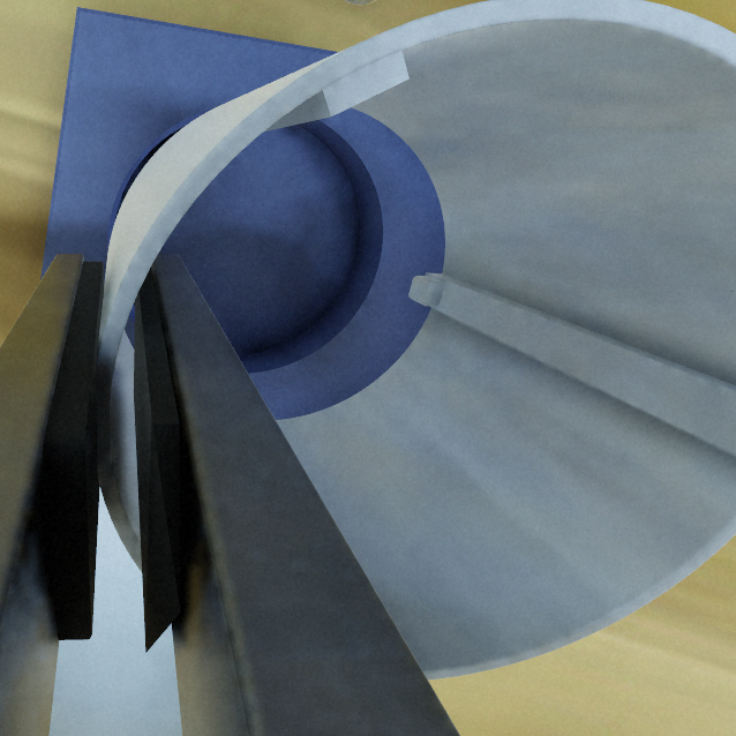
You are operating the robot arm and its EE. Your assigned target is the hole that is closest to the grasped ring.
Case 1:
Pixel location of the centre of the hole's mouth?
(241, 247)
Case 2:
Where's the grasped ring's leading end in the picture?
(279, 277)
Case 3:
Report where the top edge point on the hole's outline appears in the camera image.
(249, 102)
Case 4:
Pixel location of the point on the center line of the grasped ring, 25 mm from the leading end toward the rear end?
(323, 311)
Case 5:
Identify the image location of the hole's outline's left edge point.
(107, 246)
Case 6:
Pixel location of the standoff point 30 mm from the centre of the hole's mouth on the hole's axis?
(260, 261)
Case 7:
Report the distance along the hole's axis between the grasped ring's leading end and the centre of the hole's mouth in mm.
Hard to tell from nearly end-on: about 29 to 45 mm. A side view would help.
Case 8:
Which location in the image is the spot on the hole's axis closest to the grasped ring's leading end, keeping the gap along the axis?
(264, 265)
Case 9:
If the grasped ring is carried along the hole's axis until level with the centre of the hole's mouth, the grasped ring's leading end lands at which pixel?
(252, 256)
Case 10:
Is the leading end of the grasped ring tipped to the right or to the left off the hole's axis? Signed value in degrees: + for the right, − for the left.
-6
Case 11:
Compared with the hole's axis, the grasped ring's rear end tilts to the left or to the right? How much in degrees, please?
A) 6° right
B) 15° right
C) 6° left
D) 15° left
A
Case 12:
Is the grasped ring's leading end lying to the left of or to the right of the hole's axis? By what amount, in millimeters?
3.6 mm right
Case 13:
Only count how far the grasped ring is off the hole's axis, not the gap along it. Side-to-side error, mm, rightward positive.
3.6 mm
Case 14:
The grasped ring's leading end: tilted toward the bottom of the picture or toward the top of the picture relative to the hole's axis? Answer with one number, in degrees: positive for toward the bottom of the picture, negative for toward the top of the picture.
-4
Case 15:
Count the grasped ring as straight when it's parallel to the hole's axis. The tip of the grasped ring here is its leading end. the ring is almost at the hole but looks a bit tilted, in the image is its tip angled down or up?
its tip is angled up.
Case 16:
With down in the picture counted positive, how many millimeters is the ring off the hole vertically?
2.7 mm
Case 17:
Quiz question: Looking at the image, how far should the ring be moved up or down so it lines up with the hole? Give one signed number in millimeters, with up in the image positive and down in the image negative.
+2.7 mm
